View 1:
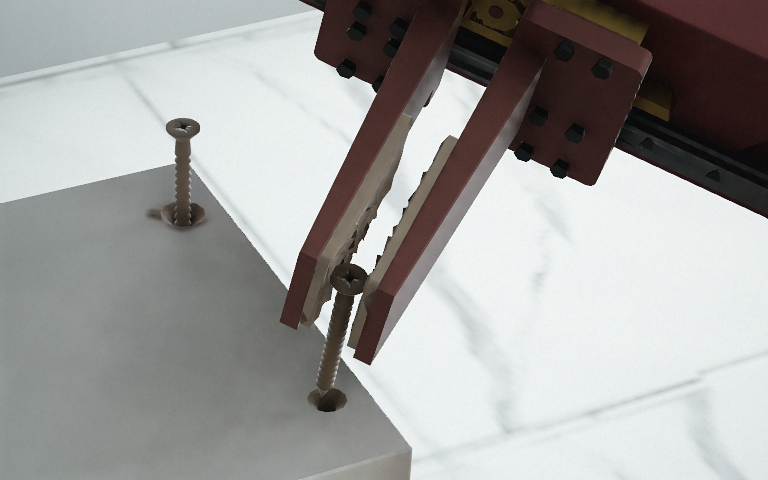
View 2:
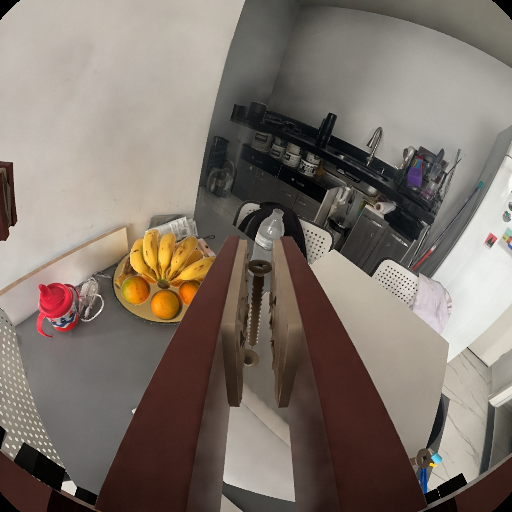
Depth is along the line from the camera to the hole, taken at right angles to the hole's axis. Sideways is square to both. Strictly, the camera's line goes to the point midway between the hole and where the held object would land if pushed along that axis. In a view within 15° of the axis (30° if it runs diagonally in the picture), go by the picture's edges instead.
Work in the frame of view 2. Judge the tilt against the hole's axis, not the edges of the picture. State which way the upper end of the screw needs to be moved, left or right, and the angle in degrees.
Right, 14.5 degrees

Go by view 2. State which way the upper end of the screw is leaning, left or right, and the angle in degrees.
Left, 14.5 degrees

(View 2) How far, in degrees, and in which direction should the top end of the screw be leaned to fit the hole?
14.5° to the right

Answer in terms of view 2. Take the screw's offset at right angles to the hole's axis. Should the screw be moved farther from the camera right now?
No

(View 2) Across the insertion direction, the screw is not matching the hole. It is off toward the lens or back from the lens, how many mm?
Back from the lens, 2.3 mm.

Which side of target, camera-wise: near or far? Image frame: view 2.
Far.

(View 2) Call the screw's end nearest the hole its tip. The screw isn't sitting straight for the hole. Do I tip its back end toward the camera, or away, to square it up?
Toward

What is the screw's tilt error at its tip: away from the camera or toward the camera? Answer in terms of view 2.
The tip is off by 6.3° toward the camera.
